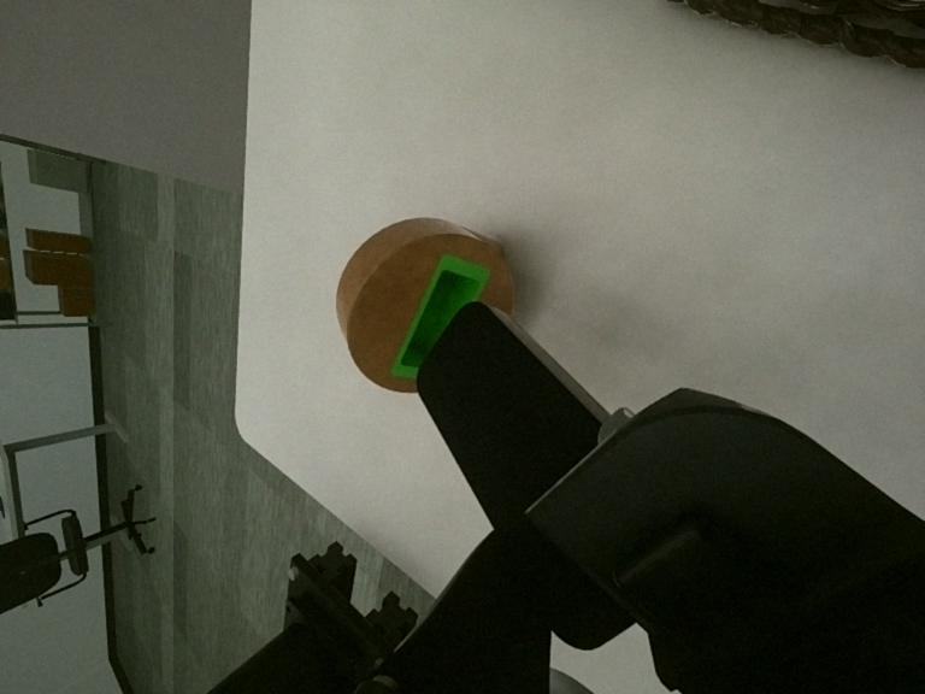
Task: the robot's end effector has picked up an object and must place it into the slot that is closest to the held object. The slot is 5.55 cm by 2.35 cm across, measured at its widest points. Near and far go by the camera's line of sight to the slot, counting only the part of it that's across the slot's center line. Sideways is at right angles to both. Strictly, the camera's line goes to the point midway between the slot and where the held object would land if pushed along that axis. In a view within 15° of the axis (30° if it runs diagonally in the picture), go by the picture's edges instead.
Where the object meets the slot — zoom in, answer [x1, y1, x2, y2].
[310, 100, 710, 500]
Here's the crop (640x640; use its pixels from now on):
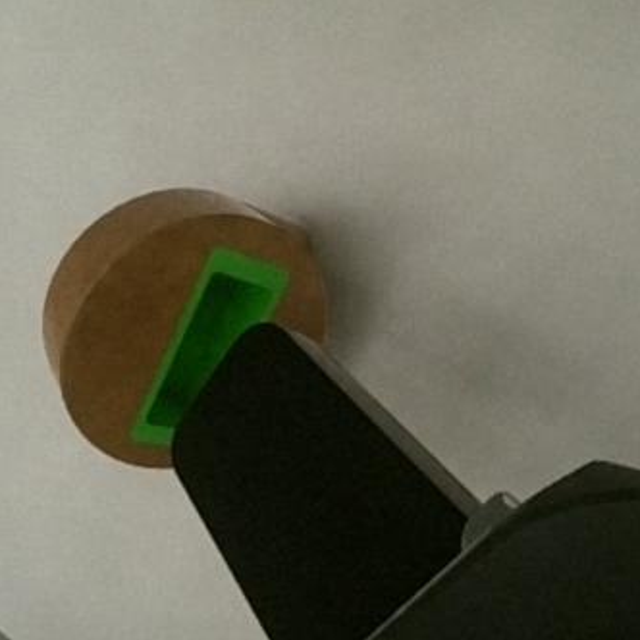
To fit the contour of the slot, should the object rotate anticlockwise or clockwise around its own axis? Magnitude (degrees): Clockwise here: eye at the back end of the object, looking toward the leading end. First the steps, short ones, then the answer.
Across its leading end, its midline runs from (191, 436) to (267, 331)
Matched to the slot, that would run from (198, 437) to (260, 328)
So it's rolled about 8° clockwise
So: 8° anticlockwise
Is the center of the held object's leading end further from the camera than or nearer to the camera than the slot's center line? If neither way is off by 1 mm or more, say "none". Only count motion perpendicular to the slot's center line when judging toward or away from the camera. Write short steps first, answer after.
Leading end at (228, 385), slot at (207, 358)
Gap along the axis ≈ 21.5 mm
Pushed straight in, it lands at (198, 349)
Its miss has a component of 13.2 px nearer to the camera
Scale that way ≈ 2.49 px/mm
Offset = 13.2 / 2.49 = 5.3 mm
So: nearer
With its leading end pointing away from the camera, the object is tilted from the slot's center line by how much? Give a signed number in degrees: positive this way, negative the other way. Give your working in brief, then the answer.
If it were straight, the object would be seen about 43° from end-on
It's seen about 49° from end-on
Its back end leans 49 - 43 = 6° further from the camera, so its leading end points nearer to the camera
So: -6
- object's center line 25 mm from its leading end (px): (272, 444)
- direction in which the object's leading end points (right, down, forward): [-0.47, -0.61, 0.64]
